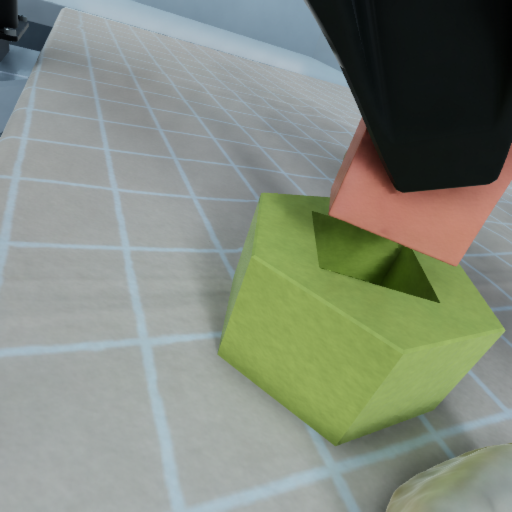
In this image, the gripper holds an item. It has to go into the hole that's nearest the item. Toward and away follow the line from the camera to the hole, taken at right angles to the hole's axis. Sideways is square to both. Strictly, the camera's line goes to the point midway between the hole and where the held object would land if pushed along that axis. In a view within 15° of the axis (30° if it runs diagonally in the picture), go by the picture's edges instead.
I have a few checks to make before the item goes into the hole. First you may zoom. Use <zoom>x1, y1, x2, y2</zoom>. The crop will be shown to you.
<zoom>220, 110, 490, 380</zoom>
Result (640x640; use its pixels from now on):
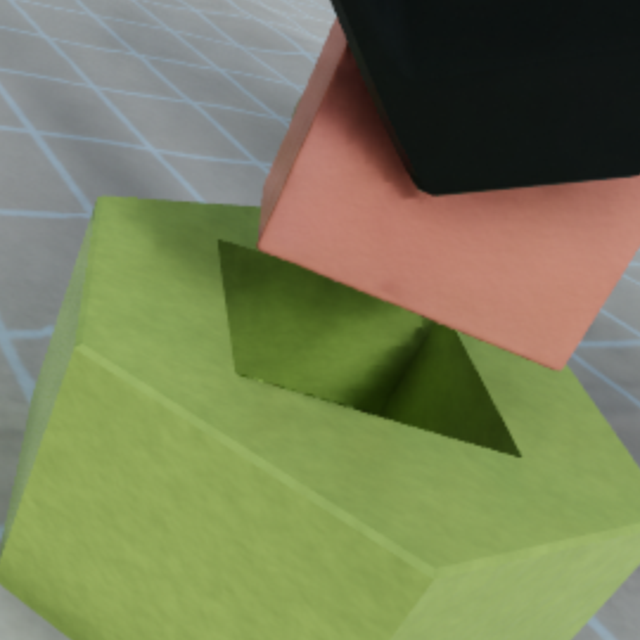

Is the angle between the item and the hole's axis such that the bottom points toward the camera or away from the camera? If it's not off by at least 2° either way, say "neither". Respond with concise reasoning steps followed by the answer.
If it were straight, the item would be seen about 70° from end-on
It's seen about 78° from end-on
Its upper end leans 78 - 70 = 8° away from the camera, so its bottom points toward the camera
Final answer: Toward

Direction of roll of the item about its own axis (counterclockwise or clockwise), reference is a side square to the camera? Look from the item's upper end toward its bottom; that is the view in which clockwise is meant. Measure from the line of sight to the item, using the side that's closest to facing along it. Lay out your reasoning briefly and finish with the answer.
Across its bottom, its midline runs from (257, 216) to (523, 321)
Square to the camera, that would run from (261, 211) to (527, 330)
So it's rolled about 12° counterclockwise
Final answer: Counterclockwise

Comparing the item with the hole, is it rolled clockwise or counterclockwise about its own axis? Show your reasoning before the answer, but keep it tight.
Across its bottom, its midline runs from (257, 216) to (523, 321)
Matched to the hole, that would run from (259, 223) to (515, 312)
So it's rolled about 11° clockwise
Final answer: Clockwise

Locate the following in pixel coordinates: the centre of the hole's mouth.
(353, 336)

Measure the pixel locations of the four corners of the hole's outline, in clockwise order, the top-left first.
(217, 238), (443, 307), (525, 459), (233, 374)

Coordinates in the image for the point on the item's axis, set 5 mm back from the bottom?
(408, 231)

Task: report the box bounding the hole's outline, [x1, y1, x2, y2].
[217, 238, 525, 459]

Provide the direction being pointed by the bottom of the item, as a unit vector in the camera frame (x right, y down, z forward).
[-0.32, 0.86, 0.40]

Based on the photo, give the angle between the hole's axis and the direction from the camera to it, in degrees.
66

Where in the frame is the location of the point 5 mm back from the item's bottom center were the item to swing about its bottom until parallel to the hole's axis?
(408, 233)

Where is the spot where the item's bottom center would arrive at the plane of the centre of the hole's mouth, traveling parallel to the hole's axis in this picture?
(352, 336)
